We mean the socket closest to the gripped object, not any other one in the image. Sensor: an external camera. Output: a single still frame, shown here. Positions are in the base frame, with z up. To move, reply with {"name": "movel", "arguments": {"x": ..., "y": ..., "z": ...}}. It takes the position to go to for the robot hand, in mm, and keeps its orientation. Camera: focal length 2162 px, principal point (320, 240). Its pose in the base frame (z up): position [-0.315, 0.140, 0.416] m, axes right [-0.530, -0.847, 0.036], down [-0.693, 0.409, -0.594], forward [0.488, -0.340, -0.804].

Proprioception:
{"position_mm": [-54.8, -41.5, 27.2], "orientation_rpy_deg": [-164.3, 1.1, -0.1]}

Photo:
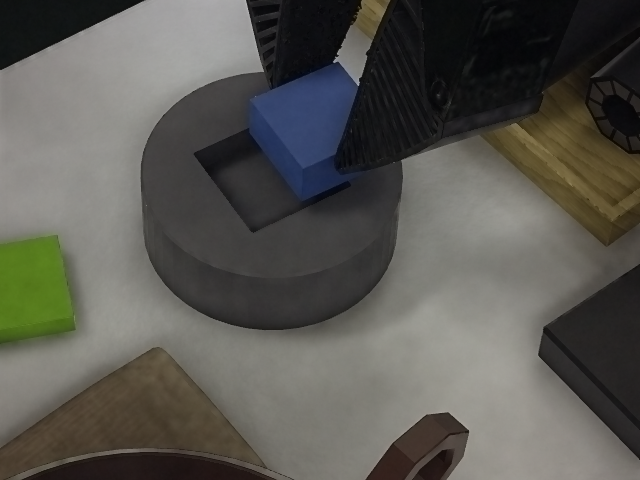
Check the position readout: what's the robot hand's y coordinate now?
-41.5
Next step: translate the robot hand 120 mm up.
{"name": "movel", "arguments": {"x": -54.8, "y": -41.5, "z": 147.2}}
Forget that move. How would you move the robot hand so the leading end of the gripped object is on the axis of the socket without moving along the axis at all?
{"name": "movel", "arguments": {"x": -52.7, "y": -30.0, "z": 27.2}}
